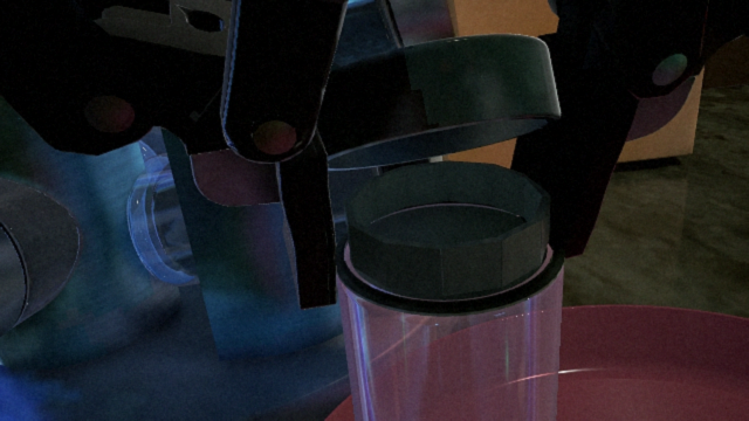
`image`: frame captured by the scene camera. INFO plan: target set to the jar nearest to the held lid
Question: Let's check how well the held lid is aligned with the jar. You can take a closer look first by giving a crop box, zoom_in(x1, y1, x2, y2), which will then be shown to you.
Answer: zoom_in(280, 0, 670, 390)
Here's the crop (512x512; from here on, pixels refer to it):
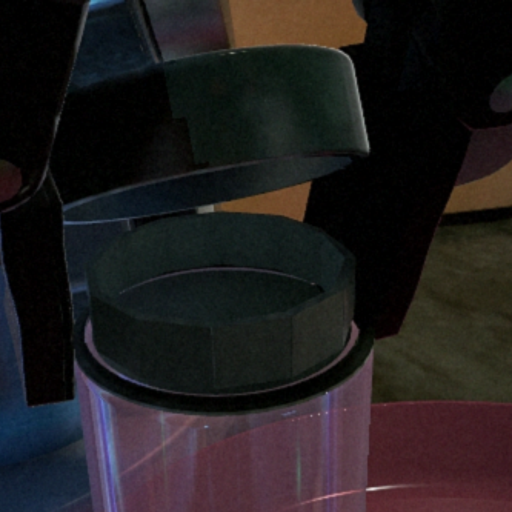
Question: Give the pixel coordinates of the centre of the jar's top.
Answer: x=217, y=260
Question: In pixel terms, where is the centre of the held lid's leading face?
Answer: x=202, y=192
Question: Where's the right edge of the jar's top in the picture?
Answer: x=354, y=254
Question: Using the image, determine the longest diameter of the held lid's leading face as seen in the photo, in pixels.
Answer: 335
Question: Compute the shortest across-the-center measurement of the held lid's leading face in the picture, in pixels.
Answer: 36
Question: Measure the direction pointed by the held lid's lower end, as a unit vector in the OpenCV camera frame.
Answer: [0.18, 0.98, -0.02]
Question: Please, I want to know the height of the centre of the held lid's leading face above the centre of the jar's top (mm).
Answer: 10.7
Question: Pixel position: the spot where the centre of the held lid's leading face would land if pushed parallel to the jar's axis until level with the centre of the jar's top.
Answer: x=206, y=265
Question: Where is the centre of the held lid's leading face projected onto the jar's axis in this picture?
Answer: x=213, y=188
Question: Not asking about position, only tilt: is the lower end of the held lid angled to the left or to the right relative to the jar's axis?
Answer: right
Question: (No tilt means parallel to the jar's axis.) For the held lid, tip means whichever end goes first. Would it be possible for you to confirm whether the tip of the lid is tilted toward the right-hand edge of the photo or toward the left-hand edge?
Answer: It is tilted toward the right-hand edge.
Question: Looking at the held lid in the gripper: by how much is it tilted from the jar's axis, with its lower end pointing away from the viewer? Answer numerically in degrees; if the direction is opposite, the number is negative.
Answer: -26
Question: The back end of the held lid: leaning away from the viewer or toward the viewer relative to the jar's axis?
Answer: away
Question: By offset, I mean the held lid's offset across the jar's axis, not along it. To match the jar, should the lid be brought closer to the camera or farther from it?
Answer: Farther
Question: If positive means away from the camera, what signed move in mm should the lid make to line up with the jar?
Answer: +1.2 mm
